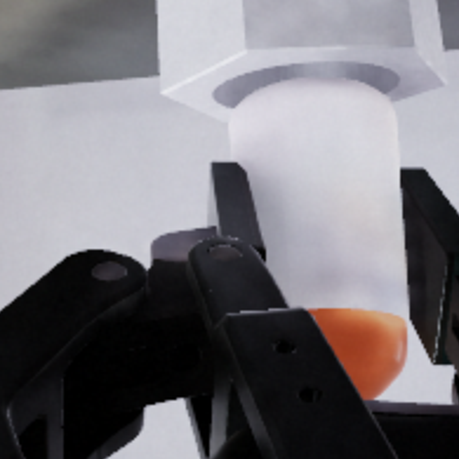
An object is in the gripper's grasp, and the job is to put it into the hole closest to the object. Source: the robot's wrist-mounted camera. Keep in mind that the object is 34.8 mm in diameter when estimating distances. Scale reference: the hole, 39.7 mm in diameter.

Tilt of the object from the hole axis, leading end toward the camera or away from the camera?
Away
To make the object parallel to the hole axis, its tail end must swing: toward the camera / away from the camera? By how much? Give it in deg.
12 degrees away
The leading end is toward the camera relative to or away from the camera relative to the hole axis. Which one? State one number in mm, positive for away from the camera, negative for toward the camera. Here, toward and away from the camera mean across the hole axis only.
+0.4
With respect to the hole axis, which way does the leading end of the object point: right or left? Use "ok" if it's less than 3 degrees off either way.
ok
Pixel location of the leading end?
(309, 109)
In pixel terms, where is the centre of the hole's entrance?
(304, 90)
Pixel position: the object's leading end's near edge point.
(306, 73)
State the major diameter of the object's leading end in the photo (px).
159
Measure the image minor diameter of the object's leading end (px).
68
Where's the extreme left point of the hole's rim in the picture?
(213, 98)
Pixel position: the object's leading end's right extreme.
(390, 103)
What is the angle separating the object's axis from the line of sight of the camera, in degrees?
64
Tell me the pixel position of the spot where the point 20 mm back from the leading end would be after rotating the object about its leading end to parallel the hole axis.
(318, 202)
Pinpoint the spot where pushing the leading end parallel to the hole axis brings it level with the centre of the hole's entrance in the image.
(307, 90)
